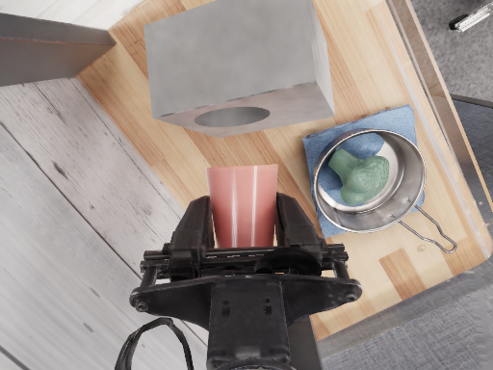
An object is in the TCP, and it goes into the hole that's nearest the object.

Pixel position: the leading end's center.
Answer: (241, 165)
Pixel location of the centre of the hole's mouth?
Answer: (232, 118)
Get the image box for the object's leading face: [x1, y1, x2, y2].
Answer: [205, 164, 278, 167]
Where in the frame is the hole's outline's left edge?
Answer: (194, 122)
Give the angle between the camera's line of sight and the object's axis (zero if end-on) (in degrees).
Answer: 90
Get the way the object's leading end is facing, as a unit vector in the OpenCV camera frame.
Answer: [-0.05, -1.00, -0.05]
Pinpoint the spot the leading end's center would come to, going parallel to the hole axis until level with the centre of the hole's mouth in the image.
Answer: (236, 116)
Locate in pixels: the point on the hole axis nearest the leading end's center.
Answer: (237, 166)
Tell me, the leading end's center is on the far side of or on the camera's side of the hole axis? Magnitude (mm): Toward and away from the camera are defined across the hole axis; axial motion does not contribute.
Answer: Hard to tell from this view: probably between 11 mm to the camera's side and 0 mm. A closer look or another angle would help.
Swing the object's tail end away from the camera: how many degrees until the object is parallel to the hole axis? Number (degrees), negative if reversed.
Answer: -5
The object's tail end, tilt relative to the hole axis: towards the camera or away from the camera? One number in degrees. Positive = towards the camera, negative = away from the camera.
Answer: -5
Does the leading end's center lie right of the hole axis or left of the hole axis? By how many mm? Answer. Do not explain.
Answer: 2 mm right
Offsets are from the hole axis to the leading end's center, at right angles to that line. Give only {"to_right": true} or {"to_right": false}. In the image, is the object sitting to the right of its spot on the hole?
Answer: {"to_right": true}
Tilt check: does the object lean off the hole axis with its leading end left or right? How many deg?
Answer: 3° right
